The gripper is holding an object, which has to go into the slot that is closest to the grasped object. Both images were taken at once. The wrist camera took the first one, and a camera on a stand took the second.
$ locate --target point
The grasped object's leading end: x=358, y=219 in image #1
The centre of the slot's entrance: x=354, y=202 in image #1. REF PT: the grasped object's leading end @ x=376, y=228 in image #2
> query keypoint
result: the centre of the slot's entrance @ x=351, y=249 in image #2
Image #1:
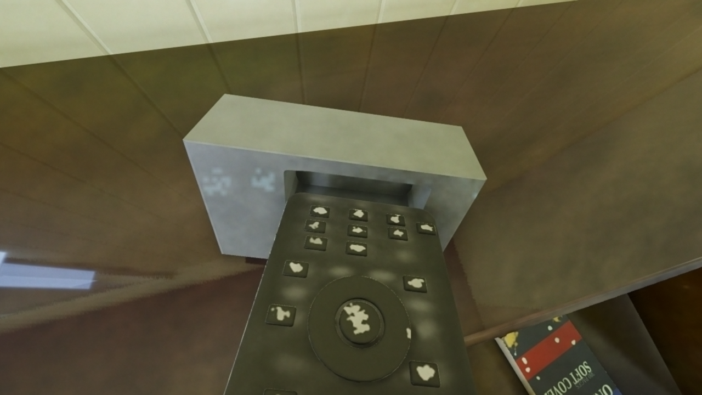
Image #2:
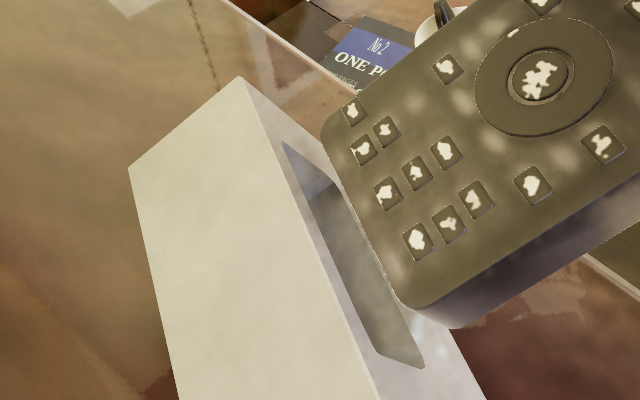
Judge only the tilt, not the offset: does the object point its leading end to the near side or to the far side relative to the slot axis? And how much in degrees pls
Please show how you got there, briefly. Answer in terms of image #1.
If it were straight, the object would be seen about 48° from end-on
It's seen about 47° from end-on
Its rear end leans 48 - 47 = 1° to the near side, so its leading end points to the far side
So: 1° to the far side
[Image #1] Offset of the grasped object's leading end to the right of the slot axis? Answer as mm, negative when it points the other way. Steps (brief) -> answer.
Leading end at x=358, y=219, slot at x=354, y=202
Gap along the axis ≈ 7.4 mm
Pushed straight in, it lands at x=358, y=206
Its miss has a component of 4.3 px right
Scale that way ≈ 2.3 px/mm
Offset = 4.3 / 2.3 = 1.9 mm
So: 1.9
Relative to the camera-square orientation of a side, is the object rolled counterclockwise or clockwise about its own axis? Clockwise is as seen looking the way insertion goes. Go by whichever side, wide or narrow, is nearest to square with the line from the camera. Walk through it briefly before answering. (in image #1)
Across its leading end, its midline runs from x=295, y=210 to x=419, y=227
Square to the camera, that would run from x=295, y=216 to x=421, y=221
So it's rolled about 7° clockwise
So: clockwise
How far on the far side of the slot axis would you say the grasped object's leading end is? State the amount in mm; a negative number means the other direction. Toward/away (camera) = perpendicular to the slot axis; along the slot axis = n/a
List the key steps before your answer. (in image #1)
Image #1: leading end at x=358, y=219, slot at x=354, y=202
Image #2: leading end at x=376, y=228, slot at x=351, y=249
Let g be the gap along the axis, d the offset away from image #1's camera, and s the offset to the right in image #1
s ≈ 1.9 mm
In image #1 it looks 6.9 mm out along the axis: 0.7 g + 0.71 d - 0.01 s = 6.9
In image #2 it looks 7.9 mm out along the axis: 0.96 g + 0.24 d + 0.11 s = 7.9
Solving: g = 7.4 mm, d = 2.5 mm
So: 2.5
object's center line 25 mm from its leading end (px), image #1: x=356, y=271
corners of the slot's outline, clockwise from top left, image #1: x=283, y=167, x=433, y=186, x=413, y=231, x=286, y=216
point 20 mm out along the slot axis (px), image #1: x=352, y=239
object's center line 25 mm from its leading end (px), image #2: x=464, y=167
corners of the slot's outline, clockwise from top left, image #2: x=278, y=137, x=335, y=180, x=430, y=373, x=374, y=352
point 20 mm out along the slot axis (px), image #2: x=420, y=202
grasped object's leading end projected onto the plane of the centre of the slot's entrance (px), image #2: x=352, y=245
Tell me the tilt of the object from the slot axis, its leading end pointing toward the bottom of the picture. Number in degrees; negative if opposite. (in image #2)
0
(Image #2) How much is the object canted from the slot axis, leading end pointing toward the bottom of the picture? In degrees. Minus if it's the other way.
0
